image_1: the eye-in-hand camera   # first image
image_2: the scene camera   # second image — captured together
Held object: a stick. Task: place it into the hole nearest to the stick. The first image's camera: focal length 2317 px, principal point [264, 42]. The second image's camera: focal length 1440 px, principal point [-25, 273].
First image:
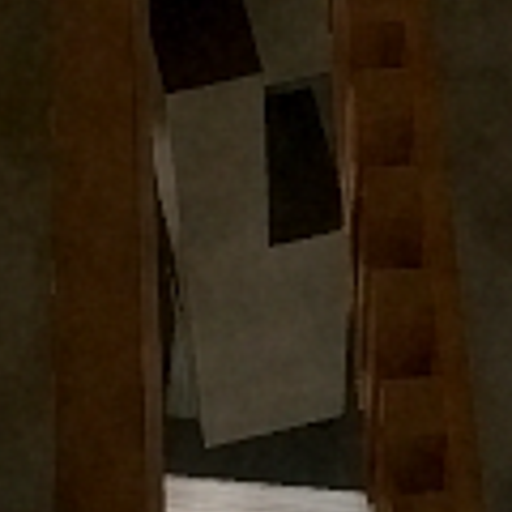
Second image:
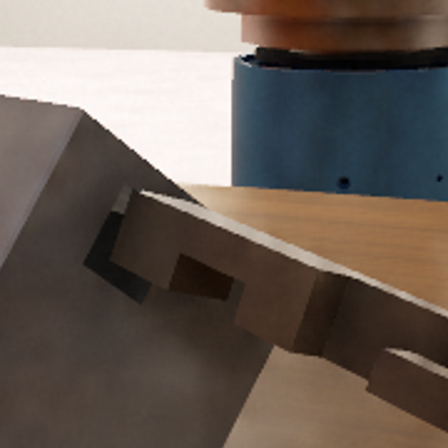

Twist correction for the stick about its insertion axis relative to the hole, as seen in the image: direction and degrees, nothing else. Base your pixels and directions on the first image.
clockwise 19°
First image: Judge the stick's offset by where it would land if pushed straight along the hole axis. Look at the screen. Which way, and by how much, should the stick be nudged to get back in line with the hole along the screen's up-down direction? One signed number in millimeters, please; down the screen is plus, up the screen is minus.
-2.2 mm
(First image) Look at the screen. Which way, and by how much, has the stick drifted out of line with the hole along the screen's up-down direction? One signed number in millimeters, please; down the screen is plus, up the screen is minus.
+2.2 mm
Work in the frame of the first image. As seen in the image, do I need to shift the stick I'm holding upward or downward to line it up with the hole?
upward
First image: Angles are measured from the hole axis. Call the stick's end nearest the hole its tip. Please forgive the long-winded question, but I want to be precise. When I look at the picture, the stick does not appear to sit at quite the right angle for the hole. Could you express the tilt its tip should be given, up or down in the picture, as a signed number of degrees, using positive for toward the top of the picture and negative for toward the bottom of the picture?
+7°
